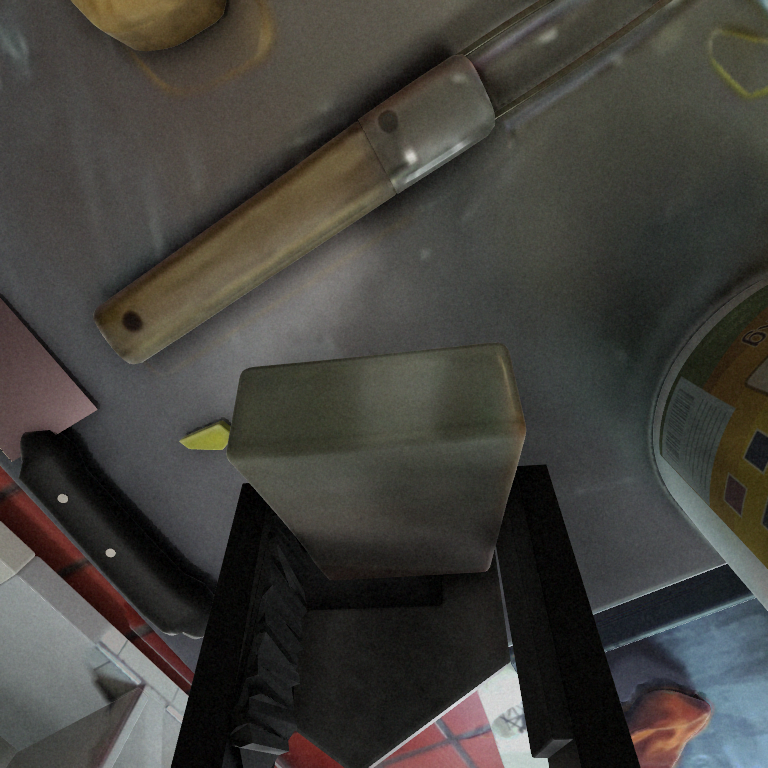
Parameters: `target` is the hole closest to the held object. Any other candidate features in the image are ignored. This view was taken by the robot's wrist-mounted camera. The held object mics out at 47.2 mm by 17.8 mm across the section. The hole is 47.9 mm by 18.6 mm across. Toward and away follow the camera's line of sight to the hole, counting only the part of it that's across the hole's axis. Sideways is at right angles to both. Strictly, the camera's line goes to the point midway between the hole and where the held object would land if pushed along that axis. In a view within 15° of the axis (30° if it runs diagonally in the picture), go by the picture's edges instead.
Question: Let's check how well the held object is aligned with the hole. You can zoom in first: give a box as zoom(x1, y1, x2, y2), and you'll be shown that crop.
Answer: zoom(270, 280, 680, 690)
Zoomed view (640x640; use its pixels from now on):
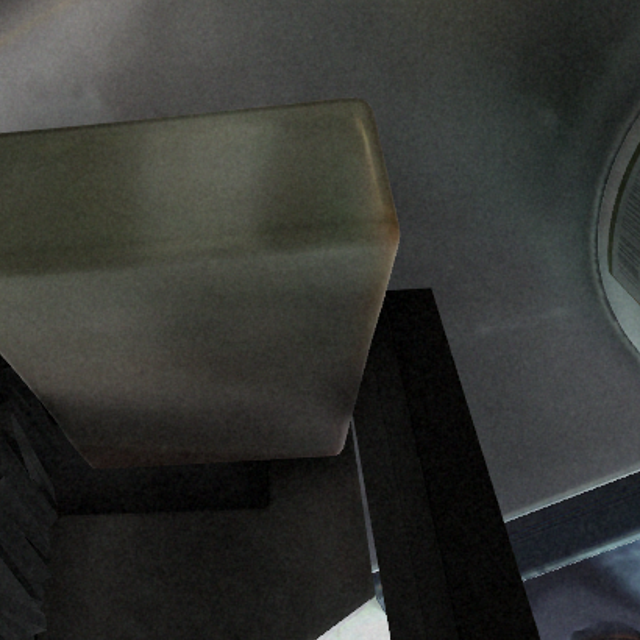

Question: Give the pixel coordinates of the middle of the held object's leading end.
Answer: (211, 416)

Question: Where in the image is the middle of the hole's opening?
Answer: (139, 459)

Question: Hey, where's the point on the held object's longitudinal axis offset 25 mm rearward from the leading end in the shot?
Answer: (199, 371)

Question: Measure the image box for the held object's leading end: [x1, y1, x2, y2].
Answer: [90, 363, 340, 471]

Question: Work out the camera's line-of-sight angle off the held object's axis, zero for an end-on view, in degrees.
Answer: 16°

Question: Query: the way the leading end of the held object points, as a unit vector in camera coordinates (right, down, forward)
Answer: [0.11, 0.56, 0.82]

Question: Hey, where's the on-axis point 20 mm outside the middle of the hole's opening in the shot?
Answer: (121, 428)

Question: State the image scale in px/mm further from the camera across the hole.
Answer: 5.4

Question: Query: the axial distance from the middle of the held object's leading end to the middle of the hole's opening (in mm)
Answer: 0.9 mm

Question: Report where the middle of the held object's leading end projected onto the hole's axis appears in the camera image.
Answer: (138, 458)

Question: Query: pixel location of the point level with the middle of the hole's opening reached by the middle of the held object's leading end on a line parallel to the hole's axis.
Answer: (211, 417)

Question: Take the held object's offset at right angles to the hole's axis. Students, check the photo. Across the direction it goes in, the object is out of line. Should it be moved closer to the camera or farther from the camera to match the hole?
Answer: Closer

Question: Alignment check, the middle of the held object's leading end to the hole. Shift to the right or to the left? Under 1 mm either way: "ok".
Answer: left

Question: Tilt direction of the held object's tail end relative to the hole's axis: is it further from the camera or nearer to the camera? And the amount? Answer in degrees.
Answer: nearer, 1°
